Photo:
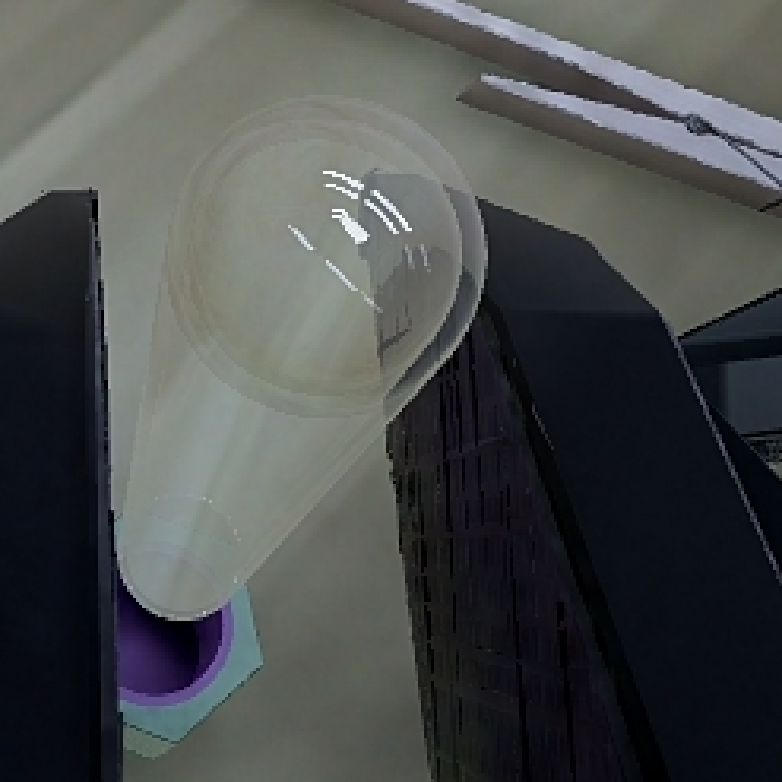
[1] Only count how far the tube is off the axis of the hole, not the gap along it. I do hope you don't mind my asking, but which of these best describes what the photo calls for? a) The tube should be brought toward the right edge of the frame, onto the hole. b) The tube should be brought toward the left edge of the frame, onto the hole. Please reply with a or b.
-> b
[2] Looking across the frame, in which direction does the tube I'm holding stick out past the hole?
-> To the right.
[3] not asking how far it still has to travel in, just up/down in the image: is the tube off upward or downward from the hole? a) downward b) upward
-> b
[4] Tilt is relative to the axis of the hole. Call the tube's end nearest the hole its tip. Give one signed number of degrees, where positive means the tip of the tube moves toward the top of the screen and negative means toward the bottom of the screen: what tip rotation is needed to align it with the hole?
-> -2
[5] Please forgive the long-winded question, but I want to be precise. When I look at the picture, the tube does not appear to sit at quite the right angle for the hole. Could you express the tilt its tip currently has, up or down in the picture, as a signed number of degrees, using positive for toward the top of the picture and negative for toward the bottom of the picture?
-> +2°
